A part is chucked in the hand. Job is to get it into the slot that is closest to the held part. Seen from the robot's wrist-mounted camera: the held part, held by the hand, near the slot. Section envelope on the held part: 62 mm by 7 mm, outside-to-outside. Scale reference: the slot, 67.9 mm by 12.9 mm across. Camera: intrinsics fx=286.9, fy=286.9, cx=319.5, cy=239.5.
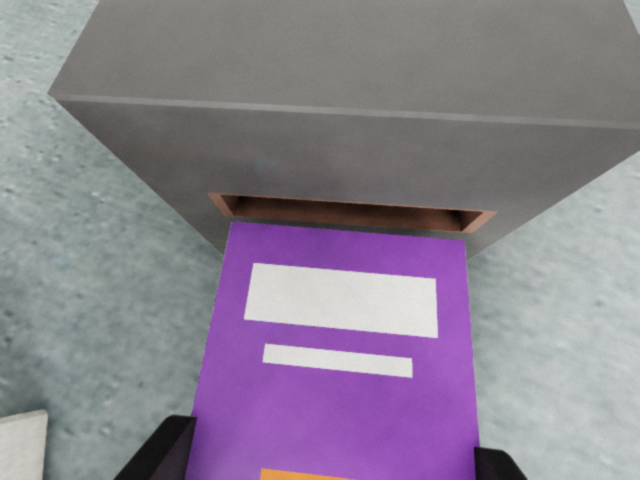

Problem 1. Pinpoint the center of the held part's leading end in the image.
x=345, y=234
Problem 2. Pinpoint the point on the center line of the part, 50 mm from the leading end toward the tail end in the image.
x=330, y=447
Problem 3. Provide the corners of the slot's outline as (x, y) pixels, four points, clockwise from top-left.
x=219, y=194, x=484, y=211, x=461, y=231, x=234, y=215
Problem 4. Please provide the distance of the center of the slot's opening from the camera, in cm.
8.0 cm
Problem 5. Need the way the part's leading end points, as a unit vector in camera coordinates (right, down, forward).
[0.09, -0.94, 0.32]
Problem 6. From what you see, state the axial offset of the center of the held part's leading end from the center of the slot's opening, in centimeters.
0.6 cm
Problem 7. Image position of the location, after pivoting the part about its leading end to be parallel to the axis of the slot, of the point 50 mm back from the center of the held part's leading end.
x=332, y=450
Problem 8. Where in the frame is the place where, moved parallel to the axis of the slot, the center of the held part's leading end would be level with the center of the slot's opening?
x=346, y=216
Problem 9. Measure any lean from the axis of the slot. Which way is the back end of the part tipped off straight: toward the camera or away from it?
The back end is tipped away from the camera.
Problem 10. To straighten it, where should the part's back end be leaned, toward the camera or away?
It should be leaned toward the camera.
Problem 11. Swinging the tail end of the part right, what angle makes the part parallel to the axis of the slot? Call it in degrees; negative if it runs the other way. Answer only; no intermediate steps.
0.6
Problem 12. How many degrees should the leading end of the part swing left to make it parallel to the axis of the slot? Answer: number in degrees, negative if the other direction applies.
0.6
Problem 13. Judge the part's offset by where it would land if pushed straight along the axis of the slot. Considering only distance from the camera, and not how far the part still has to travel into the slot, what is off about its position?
It is too far from the camera
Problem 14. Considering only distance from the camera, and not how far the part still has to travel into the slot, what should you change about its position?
Move it closer to the camera
